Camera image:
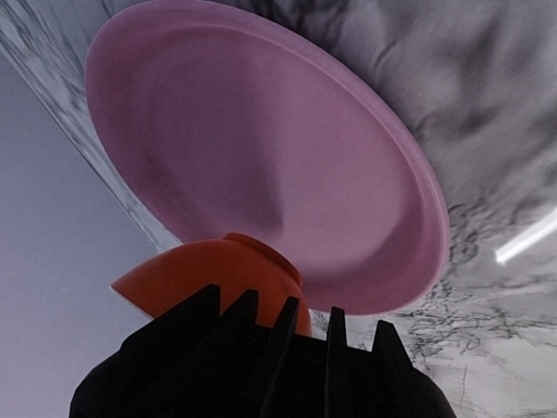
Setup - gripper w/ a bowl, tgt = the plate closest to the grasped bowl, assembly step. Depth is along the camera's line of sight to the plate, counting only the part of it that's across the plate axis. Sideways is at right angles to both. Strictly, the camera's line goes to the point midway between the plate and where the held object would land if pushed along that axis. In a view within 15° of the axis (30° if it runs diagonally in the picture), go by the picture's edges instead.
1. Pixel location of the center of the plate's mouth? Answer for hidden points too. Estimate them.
[239, 224]

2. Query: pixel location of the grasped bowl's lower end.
[261, 262]

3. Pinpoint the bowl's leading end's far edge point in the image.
[251, 272]

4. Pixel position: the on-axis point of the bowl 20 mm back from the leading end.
[244, 289]

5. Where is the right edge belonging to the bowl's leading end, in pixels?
[298, 287]

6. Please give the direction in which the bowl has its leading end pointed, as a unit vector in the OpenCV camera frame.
[0.47, -0.71, 0.53]

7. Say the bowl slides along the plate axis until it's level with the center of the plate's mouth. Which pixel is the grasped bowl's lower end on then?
[263, 257]

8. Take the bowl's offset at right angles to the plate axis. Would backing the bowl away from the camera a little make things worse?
Yes

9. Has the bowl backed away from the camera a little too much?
Yes

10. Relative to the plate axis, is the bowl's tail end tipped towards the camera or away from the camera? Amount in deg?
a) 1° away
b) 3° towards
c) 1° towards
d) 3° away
d

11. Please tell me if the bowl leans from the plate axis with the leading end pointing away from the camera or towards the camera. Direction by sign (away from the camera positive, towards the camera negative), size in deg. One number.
-3
